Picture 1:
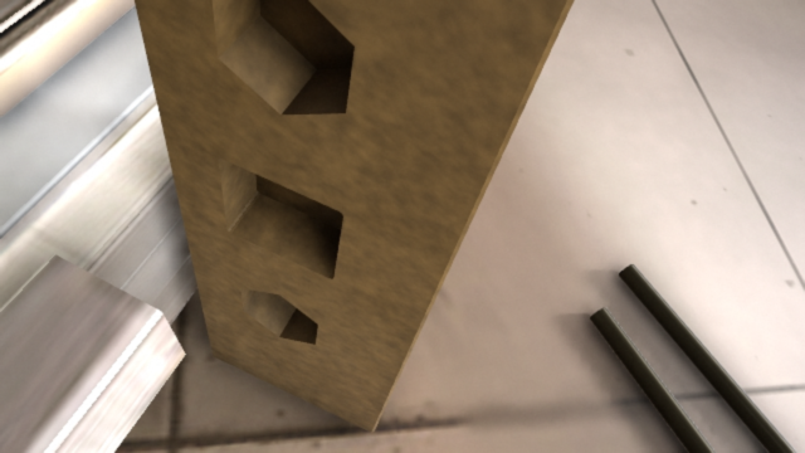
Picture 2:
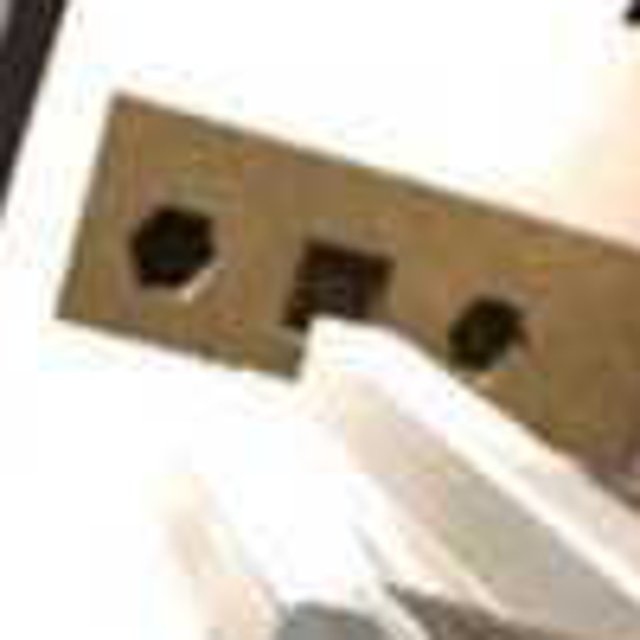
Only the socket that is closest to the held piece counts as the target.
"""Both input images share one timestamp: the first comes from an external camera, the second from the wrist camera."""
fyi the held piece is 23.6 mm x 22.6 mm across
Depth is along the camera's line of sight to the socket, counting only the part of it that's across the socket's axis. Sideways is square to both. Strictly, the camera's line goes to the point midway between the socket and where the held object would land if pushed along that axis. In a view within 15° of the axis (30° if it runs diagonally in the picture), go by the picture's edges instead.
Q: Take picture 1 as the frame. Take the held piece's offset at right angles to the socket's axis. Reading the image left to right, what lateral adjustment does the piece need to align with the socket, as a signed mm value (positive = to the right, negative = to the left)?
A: +15 mm
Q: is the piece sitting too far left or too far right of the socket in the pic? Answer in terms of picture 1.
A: too far left
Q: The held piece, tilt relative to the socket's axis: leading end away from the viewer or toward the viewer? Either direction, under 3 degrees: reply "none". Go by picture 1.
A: Toward
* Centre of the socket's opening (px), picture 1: (280, 223)
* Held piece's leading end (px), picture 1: (123, 307)
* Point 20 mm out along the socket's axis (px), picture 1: (231, 294)
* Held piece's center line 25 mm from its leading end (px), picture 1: (24, 426)
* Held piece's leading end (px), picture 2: (343, 369)
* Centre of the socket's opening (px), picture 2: (337, 297)
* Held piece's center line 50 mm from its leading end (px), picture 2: (406, 424)
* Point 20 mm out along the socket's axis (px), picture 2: (355, 308)
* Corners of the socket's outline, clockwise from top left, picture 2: (305, 235), (396, 261), (367, 358), (277, 333)
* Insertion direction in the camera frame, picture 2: [-0.25, -0.25, 0.93]
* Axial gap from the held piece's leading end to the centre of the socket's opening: 33 mm
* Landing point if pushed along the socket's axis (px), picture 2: (314, 347)
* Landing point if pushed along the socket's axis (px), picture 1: (218, 189)
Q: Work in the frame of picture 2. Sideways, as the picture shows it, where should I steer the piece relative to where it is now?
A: Further right
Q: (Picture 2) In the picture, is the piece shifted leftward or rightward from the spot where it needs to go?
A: It's shifted leftward.
